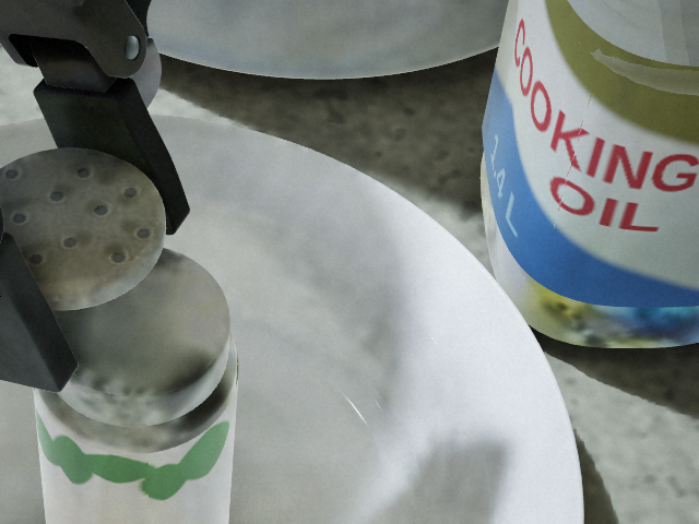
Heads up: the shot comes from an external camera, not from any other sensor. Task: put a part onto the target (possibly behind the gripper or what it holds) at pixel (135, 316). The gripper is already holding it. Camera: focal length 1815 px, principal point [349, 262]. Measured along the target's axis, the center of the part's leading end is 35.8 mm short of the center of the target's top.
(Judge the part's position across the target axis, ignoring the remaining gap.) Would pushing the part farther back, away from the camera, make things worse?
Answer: No
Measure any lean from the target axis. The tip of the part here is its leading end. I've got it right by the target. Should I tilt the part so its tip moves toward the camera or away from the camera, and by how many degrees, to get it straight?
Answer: Tip away from the camera, 3°
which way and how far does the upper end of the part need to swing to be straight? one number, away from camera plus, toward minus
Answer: -3°
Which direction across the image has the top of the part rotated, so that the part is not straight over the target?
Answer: Left
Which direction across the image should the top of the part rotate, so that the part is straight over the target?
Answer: Right
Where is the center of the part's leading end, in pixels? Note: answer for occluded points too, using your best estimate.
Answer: [66, 235]
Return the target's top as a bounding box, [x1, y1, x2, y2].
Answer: [39, 241, 229, 396]
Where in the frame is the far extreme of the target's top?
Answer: [131, 240]
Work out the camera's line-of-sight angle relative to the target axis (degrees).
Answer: 35 degrees
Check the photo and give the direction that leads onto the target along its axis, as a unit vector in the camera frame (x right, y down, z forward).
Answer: [-0.08, 0.60, 0.80]
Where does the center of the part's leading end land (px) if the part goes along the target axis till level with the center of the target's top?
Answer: [73, 337]
